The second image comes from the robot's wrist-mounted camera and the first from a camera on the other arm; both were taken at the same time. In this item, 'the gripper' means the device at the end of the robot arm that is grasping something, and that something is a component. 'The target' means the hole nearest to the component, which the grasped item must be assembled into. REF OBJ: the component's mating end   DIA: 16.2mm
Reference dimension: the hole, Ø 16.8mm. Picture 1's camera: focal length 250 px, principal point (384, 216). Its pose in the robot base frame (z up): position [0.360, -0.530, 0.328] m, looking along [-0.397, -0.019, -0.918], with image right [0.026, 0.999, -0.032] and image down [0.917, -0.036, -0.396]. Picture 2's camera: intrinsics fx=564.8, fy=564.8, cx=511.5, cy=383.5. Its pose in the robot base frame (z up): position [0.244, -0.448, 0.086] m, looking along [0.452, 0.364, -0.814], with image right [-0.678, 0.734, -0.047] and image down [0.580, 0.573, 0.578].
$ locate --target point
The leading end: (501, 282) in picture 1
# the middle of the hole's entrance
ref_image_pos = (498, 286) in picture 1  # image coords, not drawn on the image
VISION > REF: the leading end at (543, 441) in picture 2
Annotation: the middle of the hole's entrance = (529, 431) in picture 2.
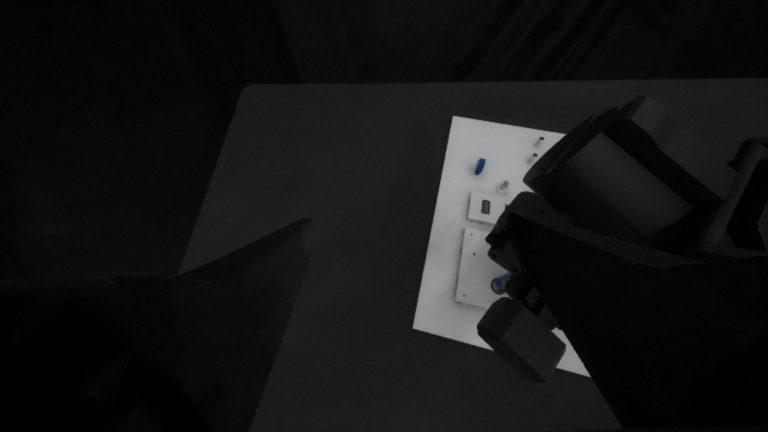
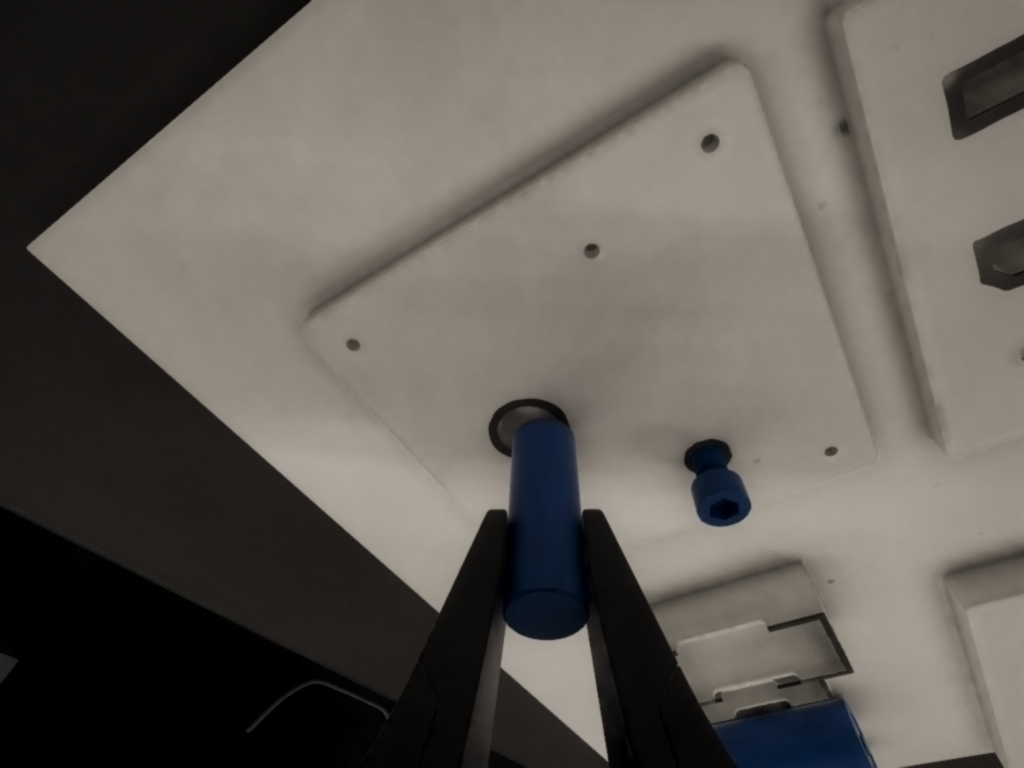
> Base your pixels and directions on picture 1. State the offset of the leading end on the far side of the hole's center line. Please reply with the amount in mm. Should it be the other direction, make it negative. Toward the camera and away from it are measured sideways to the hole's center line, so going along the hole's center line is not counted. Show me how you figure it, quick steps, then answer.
Picture 1: leading end at (501, 282), hole at (498, 286)
Picture 2: leading end at (543, 441), hole at (529, 431)
Let g be the gap along the axis, d the offset away from picture 1's camera, and s the offset downward in picture 1
s ≈ -3.3 mm
In picture 1 it looks 4.8 mm out along the axis: 0.39 g + 0.92 d + 0.01 s = 4.8
In picture 2 it looks 2.3 mm out along the axis: 0.65 g + 0.33 d + 0.69 s = 2.3
Solving: g = 5.6 mm, d = 2.9 mm
=> 2.9
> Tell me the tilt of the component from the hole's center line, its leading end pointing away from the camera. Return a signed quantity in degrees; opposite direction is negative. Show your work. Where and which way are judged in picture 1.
Leading end at (501, 282)
10 mm back along its center line: (504, 281)
If it were straight, that would be at (504, 281)
The difference has a component of 0.0 px towards the camera
At about 0.72 px/mm, that's 0.0 / 0.72 = 0.0 mm
Its back end leans asin(0.0 / 10) = 0° that way
=> 0
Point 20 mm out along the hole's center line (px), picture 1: (504, 284)
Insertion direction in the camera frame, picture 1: [0.03, 0.40, 0.92]
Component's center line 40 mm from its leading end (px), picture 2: (545, 571)
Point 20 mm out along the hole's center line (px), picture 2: (527, 485)
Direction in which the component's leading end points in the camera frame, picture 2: [0.04, -0.56, 0.82]
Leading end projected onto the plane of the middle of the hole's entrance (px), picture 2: (543, 427)
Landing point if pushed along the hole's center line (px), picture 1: (499, 283)
